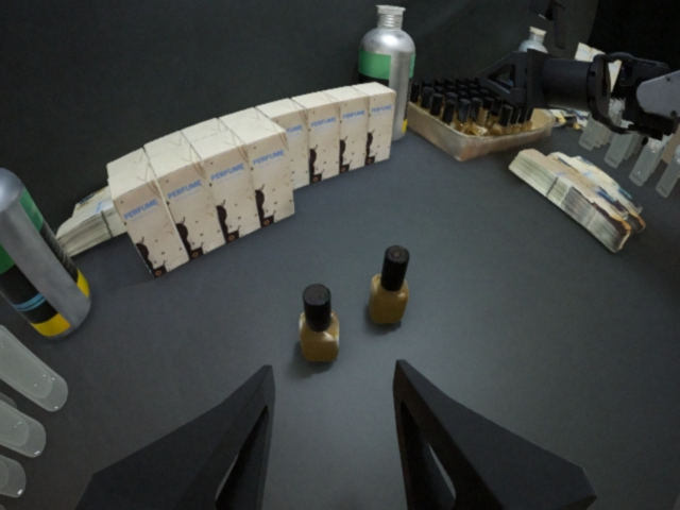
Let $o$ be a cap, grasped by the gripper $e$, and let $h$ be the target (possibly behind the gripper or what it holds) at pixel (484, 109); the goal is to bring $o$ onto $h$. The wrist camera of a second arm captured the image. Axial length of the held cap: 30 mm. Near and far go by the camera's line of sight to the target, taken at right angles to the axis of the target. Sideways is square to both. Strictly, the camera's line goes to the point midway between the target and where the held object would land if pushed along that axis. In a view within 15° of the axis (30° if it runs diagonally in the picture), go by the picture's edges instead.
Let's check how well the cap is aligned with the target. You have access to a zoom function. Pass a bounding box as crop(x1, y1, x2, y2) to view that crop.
crop(420, 30, 530, 140)
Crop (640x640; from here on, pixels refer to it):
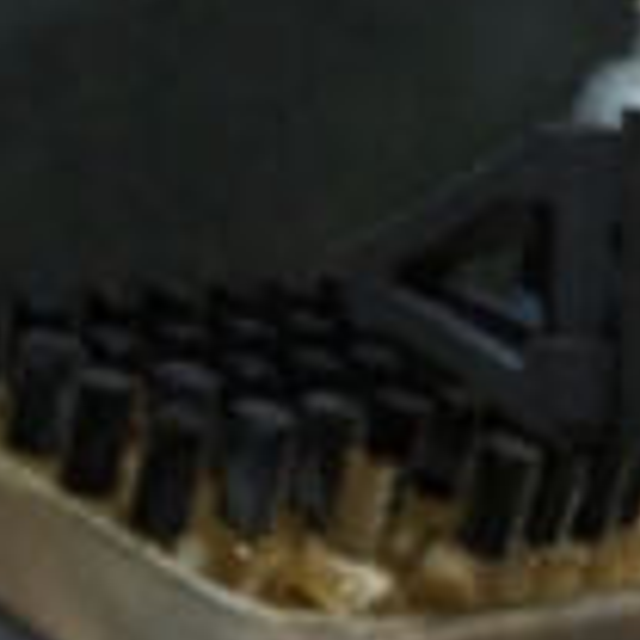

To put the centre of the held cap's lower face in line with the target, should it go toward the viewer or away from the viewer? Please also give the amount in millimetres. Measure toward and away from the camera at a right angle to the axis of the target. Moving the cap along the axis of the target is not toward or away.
Hard to tell from this view: probably between 12.0 mm toward and 8.0 mm away. A closer look or another angle would help.

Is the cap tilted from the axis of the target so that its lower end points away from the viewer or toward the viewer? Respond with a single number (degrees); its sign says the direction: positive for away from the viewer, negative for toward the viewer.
-7

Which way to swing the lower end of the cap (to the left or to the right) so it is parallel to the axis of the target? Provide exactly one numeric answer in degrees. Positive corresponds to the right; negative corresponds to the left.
-2
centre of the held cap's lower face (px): x=399, y=345
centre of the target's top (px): x=372, y=459
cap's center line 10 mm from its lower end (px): x=407, y=304
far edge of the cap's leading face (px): x=401, y=341
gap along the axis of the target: 29.4 mm
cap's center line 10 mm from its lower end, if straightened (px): x=408, y=306
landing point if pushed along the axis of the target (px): x=372, y=459
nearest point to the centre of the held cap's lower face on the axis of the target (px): x=400, y=345
